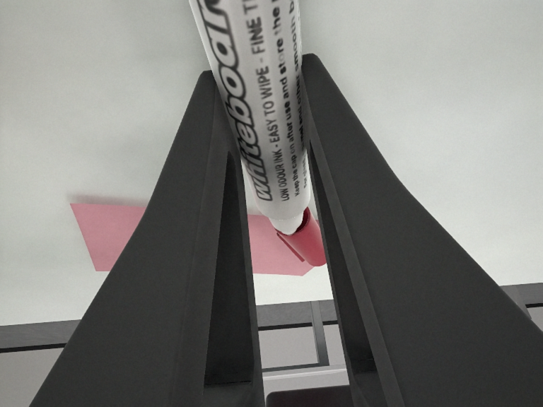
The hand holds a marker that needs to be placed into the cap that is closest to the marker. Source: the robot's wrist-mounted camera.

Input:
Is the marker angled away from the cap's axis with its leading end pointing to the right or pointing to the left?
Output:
left
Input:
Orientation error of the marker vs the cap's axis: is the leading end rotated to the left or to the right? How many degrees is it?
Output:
13° left
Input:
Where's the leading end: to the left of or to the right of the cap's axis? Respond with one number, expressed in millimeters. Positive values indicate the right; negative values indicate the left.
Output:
0.8
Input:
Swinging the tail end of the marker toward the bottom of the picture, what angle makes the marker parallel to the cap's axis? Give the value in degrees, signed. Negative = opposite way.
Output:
4
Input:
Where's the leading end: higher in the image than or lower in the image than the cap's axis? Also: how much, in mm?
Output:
9.3 mm lower
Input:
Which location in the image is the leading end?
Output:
(289, 234)
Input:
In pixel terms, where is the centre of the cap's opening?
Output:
(290, 217)
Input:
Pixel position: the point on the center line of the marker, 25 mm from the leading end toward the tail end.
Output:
(282, 196)
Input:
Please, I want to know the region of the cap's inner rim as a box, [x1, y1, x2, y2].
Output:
[274, 201, 307, 233]
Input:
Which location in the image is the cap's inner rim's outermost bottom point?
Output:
(291, 233)
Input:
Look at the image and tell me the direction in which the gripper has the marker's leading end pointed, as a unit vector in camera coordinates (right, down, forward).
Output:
[0.13, 0.53, 0.83]
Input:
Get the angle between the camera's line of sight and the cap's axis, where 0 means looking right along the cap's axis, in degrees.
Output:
31
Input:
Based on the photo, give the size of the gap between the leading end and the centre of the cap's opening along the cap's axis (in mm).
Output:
4.5
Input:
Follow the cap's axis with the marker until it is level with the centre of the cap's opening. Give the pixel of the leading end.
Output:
(293, 239)
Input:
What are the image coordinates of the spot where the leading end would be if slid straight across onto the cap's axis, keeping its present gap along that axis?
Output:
(287, 212)
